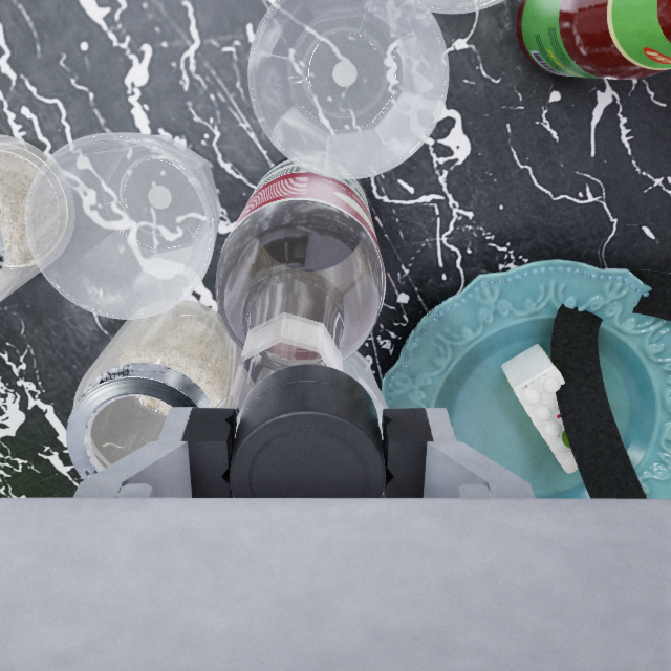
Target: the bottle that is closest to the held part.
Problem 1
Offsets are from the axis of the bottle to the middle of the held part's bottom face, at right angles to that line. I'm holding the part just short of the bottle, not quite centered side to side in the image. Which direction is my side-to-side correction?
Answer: Leftward.
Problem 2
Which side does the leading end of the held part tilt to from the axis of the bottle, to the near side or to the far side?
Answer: Near side
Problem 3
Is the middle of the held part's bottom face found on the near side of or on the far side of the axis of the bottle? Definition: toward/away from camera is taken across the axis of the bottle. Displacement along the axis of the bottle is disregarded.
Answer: Far side
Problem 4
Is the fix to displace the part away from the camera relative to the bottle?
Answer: No
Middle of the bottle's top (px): [286, 390]
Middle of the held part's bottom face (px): [309, 425]
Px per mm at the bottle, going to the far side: 3.6
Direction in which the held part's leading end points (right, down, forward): [-0.02, -0.40, 0.92]
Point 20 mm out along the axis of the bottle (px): [282, 425]
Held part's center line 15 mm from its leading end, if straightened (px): [307, 455]
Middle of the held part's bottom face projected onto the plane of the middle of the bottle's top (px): [310, 400]
